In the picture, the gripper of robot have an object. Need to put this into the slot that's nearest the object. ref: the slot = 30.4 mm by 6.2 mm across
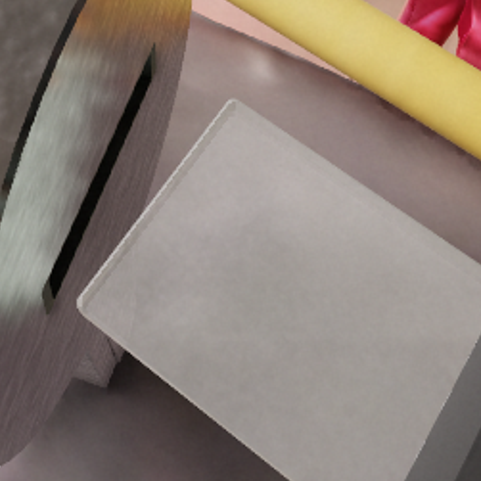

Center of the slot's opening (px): [105, 168]
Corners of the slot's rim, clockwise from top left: [150, 52], [151, 79], [53, 301], [48, 278]
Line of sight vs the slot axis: 77 deg
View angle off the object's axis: 78 deg
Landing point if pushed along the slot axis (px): [100, 181]
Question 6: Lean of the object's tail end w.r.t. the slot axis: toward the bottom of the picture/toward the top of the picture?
Down
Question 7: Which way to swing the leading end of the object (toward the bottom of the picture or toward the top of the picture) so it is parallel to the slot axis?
Down
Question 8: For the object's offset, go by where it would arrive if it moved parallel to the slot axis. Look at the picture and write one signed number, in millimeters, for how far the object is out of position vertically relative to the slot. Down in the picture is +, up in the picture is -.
+2 mm
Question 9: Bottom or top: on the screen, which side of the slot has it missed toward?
bottom
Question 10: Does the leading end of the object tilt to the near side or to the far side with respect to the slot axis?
Far side
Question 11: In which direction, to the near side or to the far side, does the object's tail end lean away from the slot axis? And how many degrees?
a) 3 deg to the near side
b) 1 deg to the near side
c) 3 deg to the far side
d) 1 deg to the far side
a
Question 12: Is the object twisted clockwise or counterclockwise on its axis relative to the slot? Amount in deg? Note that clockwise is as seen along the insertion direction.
Counterclockwise, 11 deg
